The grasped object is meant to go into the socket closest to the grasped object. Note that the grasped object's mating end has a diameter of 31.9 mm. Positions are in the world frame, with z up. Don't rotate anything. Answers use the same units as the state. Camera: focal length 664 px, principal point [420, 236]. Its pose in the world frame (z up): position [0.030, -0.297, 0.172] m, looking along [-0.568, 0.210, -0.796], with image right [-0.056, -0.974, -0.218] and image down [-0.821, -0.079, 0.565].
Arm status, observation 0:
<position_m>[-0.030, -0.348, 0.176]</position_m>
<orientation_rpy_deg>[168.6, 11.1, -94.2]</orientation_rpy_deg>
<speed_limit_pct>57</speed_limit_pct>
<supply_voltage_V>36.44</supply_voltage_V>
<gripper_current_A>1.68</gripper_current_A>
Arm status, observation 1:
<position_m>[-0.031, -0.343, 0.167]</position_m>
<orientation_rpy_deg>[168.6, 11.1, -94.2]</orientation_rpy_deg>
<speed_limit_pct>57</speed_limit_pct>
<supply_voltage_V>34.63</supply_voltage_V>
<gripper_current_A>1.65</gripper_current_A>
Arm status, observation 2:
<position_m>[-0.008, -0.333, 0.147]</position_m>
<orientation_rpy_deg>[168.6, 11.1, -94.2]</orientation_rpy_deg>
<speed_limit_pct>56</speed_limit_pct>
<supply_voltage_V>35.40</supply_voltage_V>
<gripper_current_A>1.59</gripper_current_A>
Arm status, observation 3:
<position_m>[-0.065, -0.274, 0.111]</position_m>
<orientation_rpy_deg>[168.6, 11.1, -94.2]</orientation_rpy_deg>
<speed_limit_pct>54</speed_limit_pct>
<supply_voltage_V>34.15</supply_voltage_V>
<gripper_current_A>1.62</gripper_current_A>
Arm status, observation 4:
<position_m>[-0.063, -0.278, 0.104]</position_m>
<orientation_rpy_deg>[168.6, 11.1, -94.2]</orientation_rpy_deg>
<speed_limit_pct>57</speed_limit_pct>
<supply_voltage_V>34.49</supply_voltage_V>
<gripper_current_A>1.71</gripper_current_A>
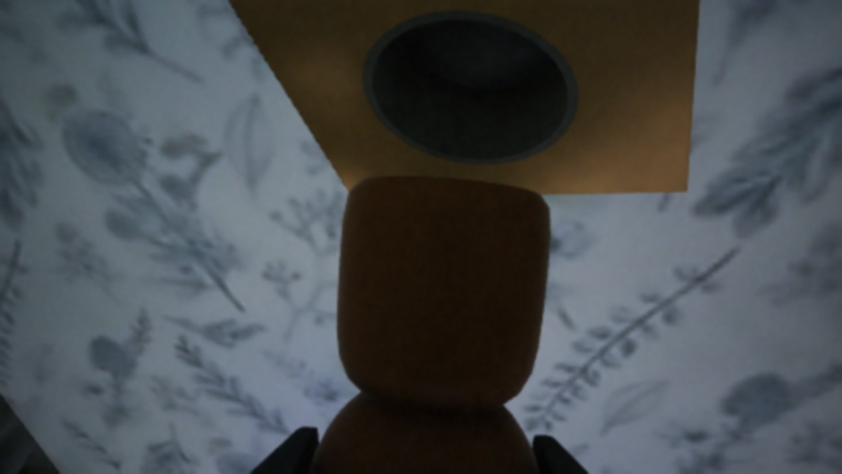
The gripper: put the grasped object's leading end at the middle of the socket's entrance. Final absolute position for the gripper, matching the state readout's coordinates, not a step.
[-0.055, -0.278, 0.086]
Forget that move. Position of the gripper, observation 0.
[-0.030, -0.348, 0.176]
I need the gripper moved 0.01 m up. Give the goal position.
[-0.063, -0.278, 0.114]
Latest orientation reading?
[168.6, 11.1, -94.2]
